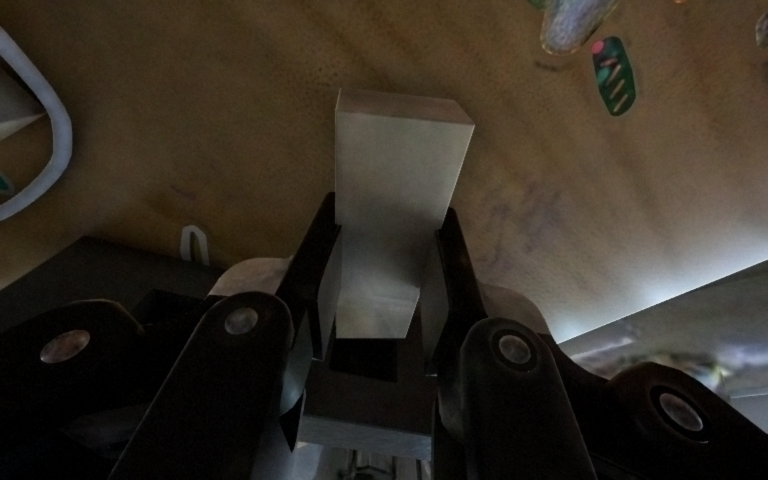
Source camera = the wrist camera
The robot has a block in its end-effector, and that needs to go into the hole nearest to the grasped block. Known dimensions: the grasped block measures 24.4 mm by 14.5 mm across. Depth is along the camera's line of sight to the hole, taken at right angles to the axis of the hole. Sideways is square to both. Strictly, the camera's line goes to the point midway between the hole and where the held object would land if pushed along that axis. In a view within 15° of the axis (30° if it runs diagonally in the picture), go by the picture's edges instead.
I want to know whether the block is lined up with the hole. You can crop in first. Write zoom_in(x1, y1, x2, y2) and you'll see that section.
zoom_in(270, 100, 630, 460)
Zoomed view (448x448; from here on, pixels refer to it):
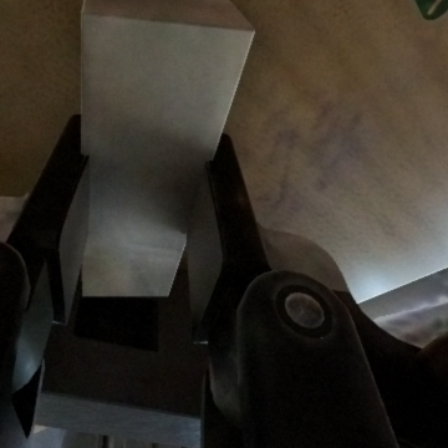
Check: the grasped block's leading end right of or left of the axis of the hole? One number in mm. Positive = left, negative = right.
4.4
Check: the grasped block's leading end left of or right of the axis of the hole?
left
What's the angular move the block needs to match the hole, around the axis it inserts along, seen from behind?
7 degrees clockwise
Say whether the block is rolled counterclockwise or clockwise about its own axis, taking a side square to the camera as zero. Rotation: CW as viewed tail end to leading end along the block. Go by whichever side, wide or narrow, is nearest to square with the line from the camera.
counterclockwise
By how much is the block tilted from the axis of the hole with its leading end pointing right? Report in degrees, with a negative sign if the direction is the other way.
10
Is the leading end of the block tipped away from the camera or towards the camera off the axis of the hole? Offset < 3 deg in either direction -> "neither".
away
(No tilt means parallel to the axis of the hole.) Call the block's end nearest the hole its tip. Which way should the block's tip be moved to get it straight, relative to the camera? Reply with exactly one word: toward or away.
toward
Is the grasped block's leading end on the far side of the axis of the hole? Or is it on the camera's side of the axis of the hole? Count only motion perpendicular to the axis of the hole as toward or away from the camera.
far side
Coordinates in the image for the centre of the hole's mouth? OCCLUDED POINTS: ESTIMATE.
(118, 317)
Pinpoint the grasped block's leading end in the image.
(125, 274)
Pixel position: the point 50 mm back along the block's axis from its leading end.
(145, 136)
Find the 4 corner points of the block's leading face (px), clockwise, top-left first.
(85, 253), (163, 254), (168, 297), (81, 297)
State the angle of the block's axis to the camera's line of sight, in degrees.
32 deg
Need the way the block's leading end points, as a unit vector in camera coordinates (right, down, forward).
[-0.11, 0.74, 0.66]
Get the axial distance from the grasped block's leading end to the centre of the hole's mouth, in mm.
17.7 mm
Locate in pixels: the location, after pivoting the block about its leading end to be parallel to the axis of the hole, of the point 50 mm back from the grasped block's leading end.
(193, 138)
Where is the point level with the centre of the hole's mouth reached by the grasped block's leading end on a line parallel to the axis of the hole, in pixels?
(109, 305)
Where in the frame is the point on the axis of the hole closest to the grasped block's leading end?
(135, 287)
